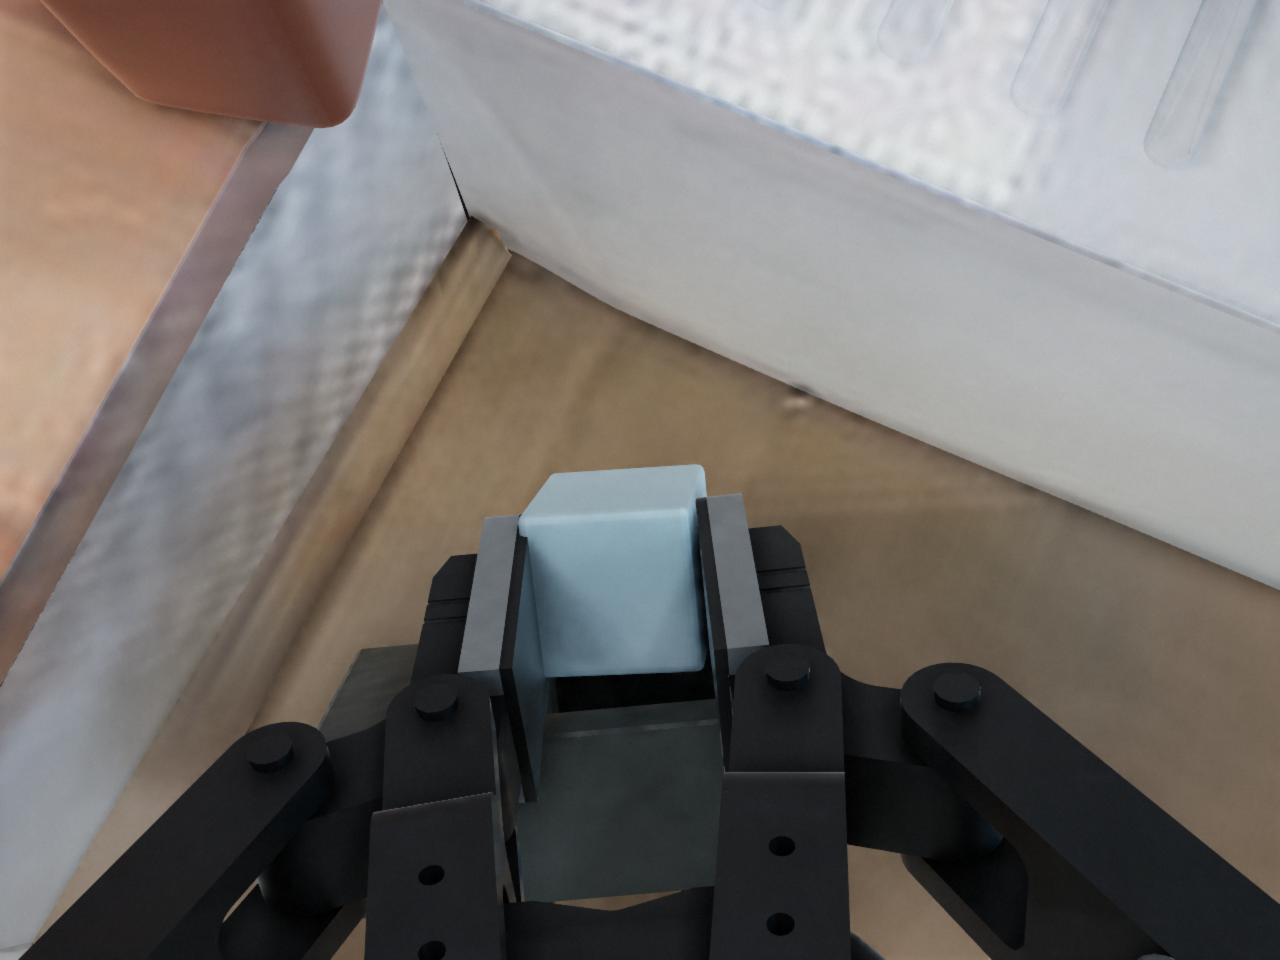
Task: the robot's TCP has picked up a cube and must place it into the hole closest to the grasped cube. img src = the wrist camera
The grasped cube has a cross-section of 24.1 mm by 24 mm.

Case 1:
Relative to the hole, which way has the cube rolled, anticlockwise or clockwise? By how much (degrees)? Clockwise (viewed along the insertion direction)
Clockwise, 7.7 degrees
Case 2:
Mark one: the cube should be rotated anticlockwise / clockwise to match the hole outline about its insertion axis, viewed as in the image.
anticlockwise
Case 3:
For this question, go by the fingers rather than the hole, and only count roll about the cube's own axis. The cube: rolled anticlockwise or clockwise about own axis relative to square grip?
Clockwise
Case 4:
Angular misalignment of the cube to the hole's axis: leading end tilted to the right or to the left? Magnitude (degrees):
Right, 0.2 degrees
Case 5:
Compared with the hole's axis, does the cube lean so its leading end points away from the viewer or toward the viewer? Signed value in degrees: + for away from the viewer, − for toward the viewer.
0.3
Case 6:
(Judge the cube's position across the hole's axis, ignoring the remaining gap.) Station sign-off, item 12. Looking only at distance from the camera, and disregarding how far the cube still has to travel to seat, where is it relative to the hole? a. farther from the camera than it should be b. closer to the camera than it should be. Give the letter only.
b
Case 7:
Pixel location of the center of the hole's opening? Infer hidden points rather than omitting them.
(632, 670)
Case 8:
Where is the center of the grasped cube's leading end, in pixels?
(631, 644)
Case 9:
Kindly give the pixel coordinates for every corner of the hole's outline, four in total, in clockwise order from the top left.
(551, 646), (713, 631), (723, 697), (540, 714)
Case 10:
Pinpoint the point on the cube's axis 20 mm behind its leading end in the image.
(617, 515)
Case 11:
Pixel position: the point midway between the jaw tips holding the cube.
(620, 585)
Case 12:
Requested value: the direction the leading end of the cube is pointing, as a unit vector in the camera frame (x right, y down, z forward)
[0.10, 0.96, 0.25]
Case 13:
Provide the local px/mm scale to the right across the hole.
6.6
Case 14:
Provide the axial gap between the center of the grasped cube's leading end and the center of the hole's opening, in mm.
5.5 mm
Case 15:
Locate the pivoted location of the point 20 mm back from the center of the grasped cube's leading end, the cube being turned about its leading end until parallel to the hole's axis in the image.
(617, 515)
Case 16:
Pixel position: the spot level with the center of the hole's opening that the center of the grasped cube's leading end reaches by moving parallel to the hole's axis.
(635, 678)
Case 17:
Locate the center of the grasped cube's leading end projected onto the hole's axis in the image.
(628, 636)
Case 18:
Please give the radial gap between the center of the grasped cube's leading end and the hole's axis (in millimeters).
3.3 mm
